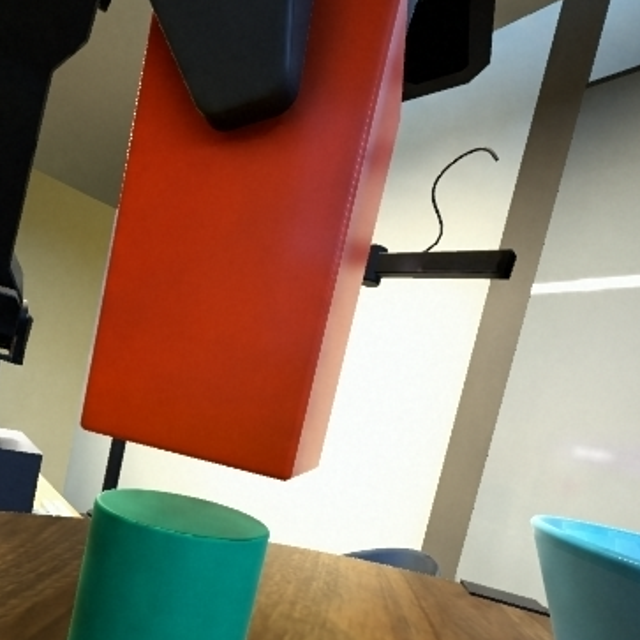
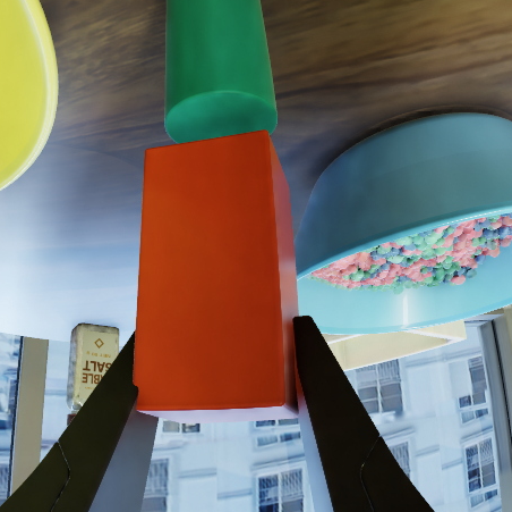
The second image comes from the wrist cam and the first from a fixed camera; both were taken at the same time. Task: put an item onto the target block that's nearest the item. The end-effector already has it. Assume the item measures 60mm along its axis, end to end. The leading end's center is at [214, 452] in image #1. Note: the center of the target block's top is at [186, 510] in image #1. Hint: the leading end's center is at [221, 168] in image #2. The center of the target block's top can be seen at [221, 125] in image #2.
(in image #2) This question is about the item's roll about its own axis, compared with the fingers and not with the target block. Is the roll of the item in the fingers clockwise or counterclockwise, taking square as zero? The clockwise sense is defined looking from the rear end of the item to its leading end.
counterclockwise

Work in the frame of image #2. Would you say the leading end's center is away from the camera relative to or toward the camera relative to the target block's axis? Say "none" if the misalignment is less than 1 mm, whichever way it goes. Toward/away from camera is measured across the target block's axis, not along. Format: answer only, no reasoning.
away

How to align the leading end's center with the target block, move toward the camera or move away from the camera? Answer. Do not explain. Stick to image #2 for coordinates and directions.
toward

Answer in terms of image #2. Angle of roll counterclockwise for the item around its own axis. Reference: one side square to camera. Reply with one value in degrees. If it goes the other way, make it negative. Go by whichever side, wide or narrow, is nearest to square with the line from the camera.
14.5

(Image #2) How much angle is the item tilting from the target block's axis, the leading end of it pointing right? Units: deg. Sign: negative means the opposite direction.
0.5

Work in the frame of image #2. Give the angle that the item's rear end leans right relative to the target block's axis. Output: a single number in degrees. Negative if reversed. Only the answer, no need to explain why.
-0.5
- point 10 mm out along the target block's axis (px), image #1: [199, 450]
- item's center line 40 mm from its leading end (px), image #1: [273, 185]
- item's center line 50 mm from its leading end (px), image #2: [224, 373]
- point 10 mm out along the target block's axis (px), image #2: [222, 160]
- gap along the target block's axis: 10.4 mm
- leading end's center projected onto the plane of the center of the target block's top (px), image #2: [219, 132]
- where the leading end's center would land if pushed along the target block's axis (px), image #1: [200, 516]
